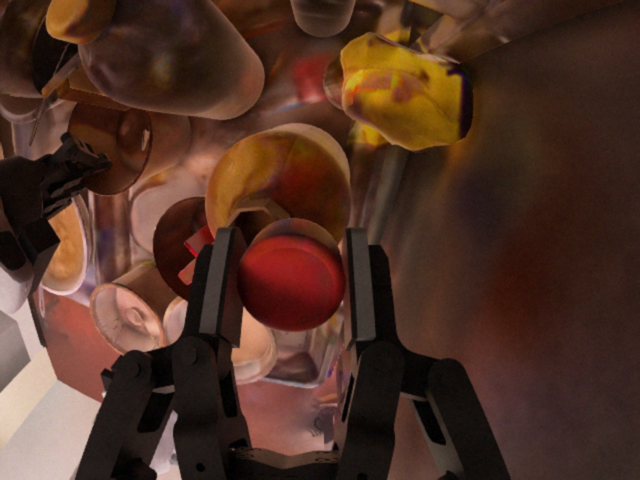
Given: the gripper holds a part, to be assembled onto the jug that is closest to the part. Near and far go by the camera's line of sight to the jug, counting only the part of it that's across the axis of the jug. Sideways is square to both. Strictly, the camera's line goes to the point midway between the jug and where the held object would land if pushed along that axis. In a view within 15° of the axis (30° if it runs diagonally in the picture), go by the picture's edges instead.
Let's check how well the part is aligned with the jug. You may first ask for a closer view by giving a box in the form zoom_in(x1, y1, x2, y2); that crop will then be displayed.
zoom_in(180, 150, 410, 380)
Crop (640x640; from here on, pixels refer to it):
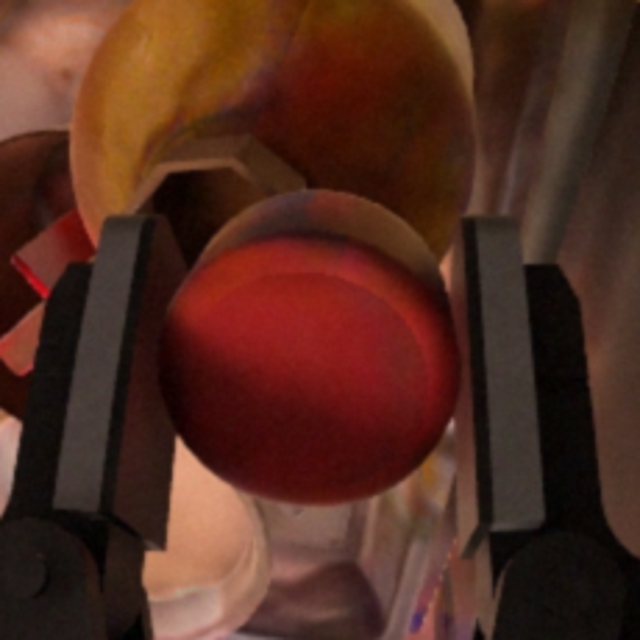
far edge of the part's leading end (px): (273,420)
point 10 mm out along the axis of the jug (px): (193,274)
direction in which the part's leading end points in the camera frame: [-0.02, -0.30, 0.95]
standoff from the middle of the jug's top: 0.0130 m
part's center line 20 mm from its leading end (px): (307,380)
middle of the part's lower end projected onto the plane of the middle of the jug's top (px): (325,281)
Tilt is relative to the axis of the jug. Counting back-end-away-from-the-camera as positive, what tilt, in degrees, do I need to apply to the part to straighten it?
2.1 degrees
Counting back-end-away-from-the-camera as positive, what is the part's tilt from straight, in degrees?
-2.1 degrees
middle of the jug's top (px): (207,250)
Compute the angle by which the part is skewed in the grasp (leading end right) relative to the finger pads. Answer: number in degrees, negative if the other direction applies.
-0.7
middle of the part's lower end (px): (318,315)
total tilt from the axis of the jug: 2.1°
